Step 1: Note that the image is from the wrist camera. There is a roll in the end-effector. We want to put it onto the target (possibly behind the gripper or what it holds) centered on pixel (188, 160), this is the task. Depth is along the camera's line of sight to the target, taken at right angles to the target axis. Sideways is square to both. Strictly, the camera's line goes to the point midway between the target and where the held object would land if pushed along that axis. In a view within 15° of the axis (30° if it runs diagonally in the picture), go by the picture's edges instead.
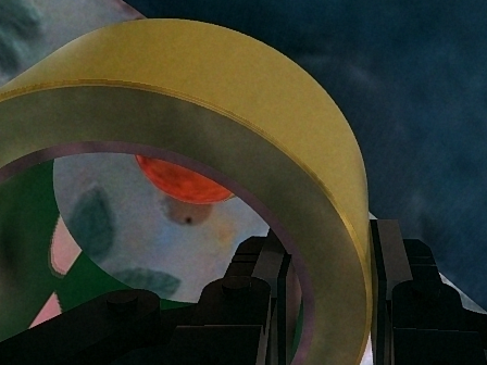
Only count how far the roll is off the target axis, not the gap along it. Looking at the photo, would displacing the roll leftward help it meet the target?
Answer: Yes

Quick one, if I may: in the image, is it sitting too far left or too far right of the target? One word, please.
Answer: right

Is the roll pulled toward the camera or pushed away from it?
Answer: pushed

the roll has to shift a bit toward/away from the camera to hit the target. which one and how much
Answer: toward, 1.9 mm

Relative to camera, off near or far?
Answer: Far

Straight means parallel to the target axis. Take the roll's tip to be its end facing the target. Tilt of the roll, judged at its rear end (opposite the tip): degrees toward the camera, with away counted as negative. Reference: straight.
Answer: -3°
